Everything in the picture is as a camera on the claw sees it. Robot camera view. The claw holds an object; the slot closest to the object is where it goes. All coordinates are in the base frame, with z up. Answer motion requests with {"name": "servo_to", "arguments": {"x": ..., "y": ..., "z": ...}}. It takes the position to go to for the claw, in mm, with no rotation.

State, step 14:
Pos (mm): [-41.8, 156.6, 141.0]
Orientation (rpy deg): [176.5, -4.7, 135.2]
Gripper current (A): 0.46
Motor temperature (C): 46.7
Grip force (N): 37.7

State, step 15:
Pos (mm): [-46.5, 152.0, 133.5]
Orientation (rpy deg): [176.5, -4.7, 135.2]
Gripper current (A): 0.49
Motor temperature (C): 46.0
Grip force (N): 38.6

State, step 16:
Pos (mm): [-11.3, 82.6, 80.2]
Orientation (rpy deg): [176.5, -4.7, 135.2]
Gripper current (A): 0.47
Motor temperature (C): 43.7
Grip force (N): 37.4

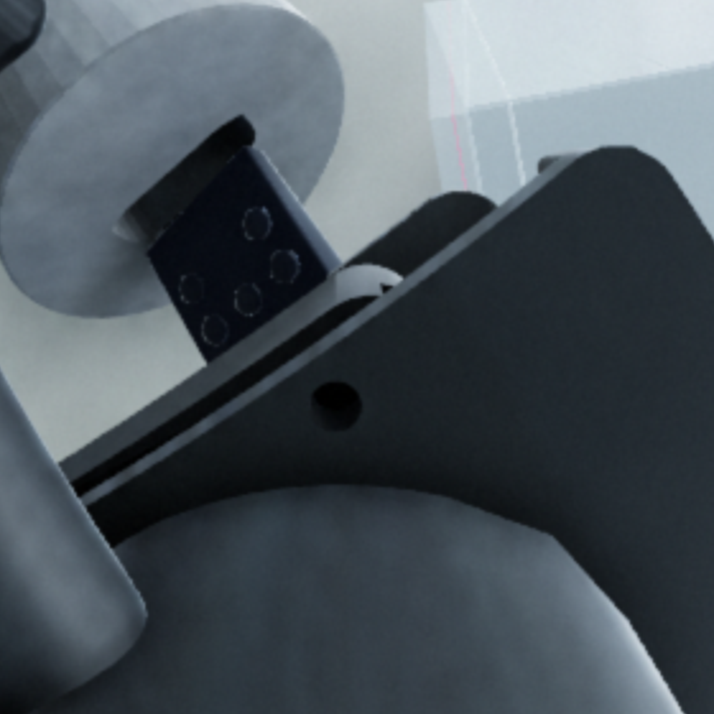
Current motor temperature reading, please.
43.7 C

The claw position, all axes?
[-11.3, 82.6, 80.2]
